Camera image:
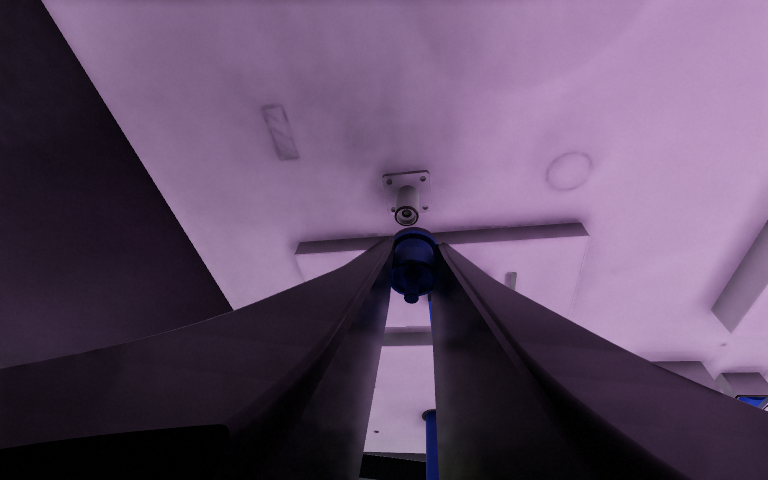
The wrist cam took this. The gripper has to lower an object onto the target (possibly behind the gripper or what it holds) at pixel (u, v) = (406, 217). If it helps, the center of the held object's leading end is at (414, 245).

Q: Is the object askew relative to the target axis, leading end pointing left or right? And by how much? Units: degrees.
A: 1° right
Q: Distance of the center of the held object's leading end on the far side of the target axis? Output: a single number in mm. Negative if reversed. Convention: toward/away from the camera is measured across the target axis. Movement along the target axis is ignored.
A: -2
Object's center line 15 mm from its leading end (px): (412, 279)
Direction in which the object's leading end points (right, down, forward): [0.10, -0.59, 0.80]
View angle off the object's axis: 37°
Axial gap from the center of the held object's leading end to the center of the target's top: 18 mm
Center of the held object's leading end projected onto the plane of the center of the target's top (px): (414, 213)
